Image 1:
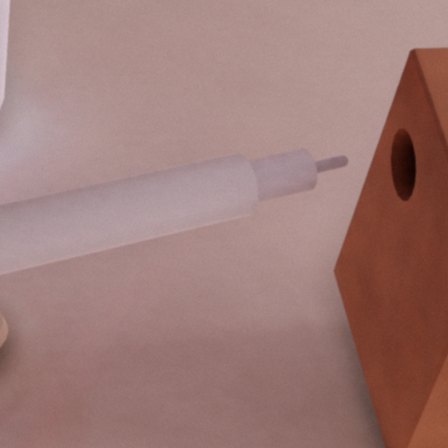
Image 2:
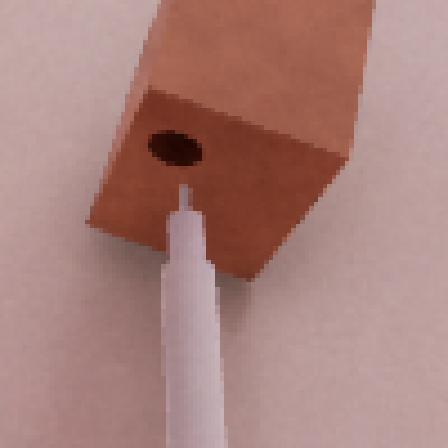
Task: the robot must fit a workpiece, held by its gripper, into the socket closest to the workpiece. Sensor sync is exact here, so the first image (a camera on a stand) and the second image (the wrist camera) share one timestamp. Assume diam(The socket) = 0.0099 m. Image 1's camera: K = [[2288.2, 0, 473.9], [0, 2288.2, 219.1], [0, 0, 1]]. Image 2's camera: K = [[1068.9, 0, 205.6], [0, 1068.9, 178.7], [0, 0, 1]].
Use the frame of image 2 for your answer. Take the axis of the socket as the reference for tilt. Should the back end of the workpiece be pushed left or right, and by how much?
Left, 15°

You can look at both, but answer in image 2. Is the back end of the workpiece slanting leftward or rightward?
It slants rightward.

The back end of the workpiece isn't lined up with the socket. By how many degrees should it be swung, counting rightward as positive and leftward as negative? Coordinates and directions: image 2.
-15°

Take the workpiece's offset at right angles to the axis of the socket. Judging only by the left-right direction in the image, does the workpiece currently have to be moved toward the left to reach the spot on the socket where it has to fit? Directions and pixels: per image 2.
Yes

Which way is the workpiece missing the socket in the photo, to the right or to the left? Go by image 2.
It's missing it to the right.

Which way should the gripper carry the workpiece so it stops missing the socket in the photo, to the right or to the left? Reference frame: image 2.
It should carry it to the left.

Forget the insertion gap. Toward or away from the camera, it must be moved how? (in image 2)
Away from the camera

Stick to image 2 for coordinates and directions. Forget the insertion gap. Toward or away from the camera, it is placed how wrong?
Too much toward the camera
